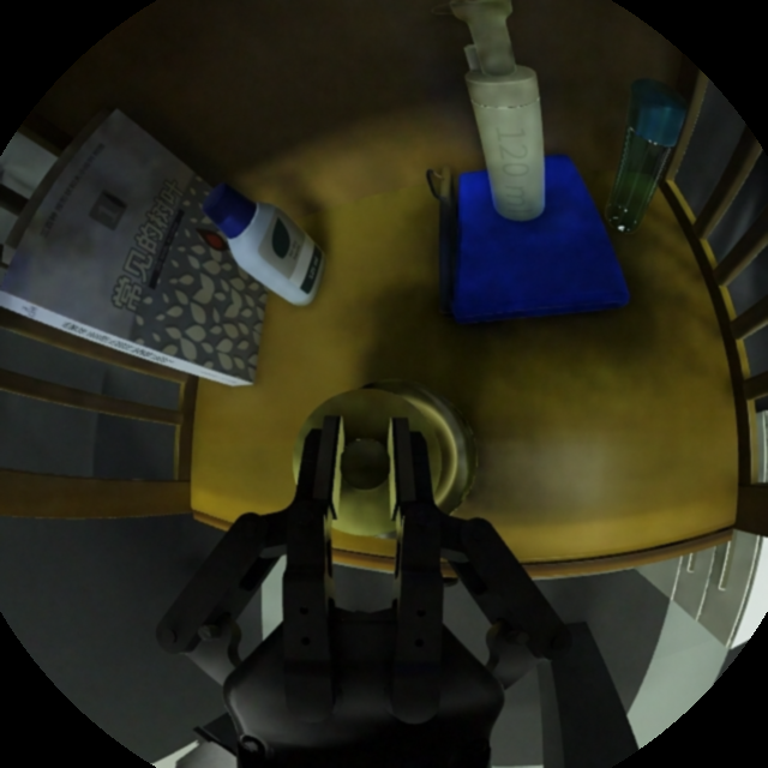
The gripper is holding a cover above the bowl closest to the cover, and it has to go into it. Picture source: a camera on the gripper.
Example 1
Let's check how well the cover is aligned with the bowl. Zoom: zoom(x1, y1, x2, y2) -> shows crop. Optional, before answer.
zoom(290, 340, 560, 610)
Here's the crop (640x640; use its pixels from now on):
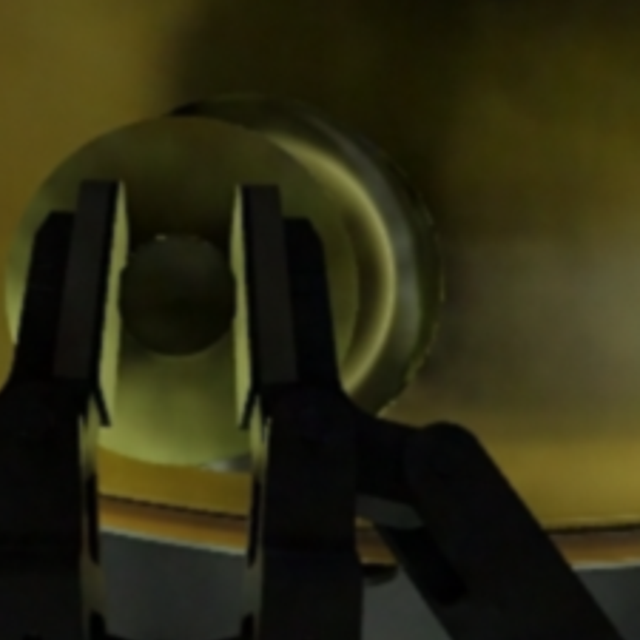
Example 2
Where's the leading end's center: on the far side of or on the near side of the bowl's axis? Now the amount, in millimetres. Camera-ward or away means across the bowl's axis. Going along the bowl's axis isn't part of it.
far side, 4 mm
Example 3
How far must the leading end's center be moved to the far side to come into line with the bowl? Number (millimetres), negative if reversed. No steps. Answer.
-4
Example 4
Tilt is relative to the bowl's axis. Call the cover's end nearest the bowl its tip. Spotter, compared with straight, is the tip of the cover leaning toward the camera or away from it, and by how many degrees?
Away from the camera, 22°
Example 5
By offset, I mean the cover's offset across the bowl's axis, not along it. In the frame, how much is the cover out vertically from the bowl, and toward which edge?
1 mm, toward the bottom edge
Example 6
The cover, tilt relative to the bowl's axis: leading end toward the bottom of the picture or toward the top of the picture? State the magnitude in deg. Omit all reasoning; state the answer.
up, 1°
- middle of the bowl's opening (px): (227, 284)
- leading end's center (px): (180, 291)
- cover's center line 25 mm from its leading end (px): (177, 295)
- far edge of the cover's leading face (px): (6, 297)
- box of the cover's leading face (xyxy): [7, 117, 357, 463]
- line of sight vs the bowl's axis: 20°
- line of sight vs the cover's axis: 2°
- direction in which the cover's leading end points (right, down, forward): [-0.03, 0.23, 0.97]
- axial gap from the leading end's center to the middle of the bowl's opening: 18 mm
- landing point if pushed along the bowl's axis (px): (212, 289)
